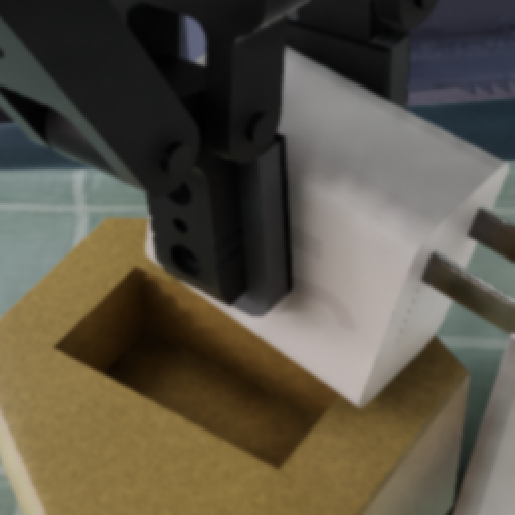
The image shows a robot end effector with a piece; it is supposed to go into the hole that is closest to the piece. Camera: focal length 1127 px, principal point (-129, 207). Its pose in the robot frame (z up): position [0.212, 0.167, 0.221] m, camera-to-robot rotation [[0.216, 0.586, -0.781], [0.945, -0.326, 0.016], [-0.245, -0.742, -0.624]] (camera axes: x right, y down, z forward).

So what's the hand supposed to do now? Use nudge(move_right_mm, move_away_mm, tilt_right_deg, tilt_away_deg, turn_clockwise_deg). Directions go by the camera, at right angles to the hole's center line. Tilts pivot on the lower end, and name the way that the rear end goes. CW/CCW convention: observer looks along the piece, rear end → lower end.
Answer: nudge(-16.5, -8.8, -9, 7, -5)

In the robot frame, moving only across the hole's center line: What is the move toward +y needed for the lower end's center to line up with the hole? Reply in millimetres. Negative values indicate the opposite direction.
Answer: -18.6

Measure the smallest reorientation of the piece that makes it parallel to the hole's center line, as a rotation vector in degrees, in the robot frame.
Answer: [5, -10, 0]

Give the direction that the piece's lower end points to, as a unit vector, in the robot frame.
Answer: [-0.17, -0.09, -0.98]

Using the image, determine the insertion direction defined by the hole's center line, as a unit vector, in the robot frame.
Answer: [0.00, 0.00, -1.00]

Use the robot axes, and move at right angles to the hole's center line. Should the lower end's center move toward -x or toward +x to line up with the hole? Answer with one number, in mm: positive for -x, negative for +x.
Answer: -1.3

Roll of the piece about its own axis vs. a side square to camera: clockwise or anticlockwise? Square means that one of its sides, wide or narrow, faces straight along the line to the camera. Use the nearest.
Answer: Clockwise

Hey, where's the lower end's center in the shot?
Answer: (283, 300)

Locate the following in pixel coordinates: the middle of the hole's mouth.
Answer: (199, 357)

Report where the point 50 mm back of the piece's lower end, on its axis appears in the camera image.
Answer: (329, 117)

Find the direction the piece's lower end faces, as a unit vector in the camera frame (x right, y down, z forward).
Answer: [0.12, 0.66, 0.74]

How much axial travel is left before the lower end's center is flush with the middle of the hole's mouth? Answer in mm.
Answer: 6.5 mm

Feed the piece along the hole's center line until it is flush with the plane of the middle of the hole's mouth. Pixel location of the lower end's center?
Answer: (284, 322)

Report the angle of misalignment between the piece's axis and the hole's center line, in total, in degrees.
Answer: 11 deg
